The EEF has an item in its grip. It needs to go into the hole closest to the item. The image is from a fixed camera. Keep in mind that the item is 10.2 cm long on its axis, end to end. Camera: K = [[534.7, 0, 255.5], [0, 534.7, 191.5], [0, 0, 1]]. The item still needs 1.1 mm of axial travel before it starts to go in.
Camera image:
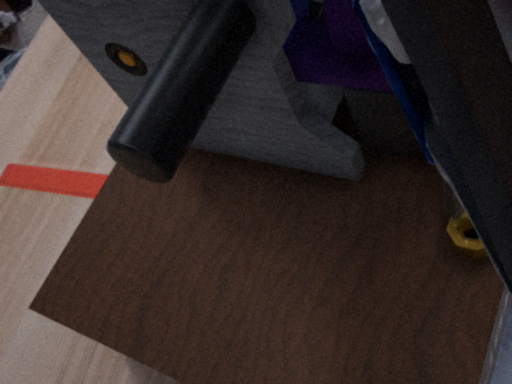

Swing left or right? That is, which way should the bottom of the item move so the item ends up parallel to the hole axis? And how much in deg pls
1 degree right

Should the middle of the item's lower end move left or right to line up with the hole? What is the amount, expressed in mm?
4.9 mm right

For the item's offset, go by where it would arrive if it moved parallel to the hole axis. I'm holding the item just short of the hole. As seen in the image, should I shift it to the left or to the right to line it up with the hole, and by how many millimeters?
To the right, 4.9 mm

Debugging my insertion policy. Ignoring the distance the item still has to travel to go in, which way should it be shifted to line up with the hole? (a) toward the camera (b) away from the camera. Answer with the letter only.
a
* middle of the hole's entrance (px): (473, 227)
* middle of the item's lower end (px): (456, 217)
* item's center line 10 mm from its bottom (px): (455, 203)
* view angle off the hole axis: 27 degrees
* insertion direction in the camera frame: [0.34, 0.50, 0.80]
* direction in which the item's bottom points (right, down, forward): [0.33, 0.50, 0.80]
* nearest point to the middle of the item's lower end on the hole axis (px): (473, 225)
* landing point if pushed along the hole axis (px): (456, 219)
